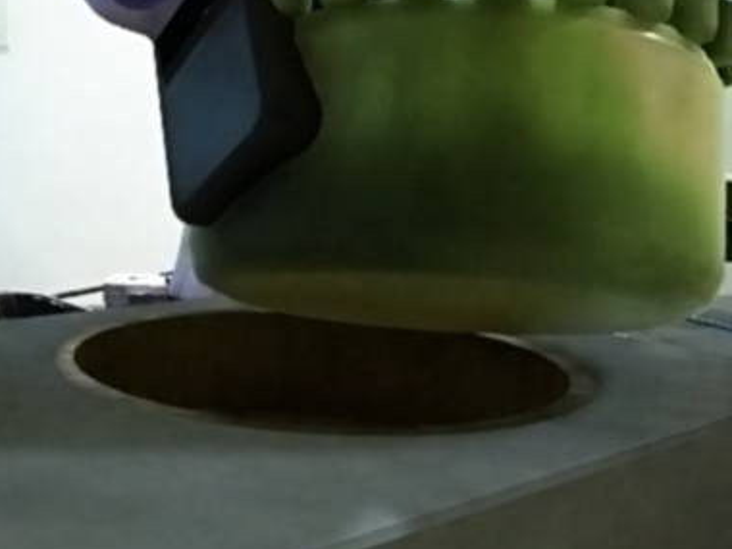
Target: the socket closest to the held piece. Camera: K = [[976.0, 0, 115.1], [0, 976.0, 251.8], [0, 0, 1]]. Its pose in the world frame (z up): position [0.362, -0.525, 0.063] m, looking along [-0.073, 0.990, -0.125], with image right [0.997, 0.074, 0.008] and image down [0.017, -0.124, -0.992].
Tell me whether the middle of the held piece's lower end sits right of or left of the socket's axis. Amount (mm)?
right, 14.7 mm

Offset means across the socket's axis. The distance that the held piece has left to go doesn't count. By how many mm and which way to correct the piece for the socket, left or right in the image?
14.7 mm left

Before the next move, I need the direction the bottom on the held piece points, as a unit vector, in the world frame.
[-0.07, -0.28, -0.96]

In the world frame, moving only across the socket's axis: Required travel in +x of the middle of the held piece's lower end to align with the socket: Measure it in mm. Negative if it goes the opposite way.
-13.8

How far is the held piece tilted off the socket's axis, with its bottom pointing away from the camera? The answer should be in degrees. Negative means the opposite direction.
-17

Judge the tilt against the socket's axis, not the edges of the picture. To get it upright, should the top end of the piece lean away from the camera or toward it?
toward

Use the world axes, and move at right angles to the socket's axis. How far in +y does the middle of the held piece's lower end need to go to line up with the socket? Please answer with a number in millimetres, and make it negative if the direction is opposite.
6.2
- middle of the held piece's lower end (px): (431, 309)

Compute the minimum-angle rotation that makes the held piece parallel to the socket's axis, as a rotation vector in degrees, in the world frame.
[16, -4, 0]

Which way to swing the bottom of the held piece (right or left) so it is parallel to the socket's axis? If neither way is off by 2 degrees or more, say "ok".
ok
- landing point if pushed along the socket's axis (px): (428, 369)
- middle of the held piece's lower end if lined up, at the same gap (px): (312, 298)
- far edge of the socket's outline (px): (322, 313)

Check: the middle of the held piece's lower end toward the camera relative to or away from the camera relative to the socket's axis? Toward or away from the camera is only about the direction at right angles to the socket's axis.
toward

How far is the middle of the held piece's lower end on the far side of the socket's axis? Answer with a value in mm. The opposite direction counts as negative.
-3.5
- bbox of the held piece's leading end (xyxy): [195, 268, 708, 338]
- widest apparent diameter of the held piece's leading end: 513 px
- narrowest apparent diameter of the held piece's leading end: 61 px
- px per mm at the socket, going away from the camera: 1.8
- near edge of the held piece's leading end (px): (454, 272)
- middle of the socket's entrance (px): (310, 355)
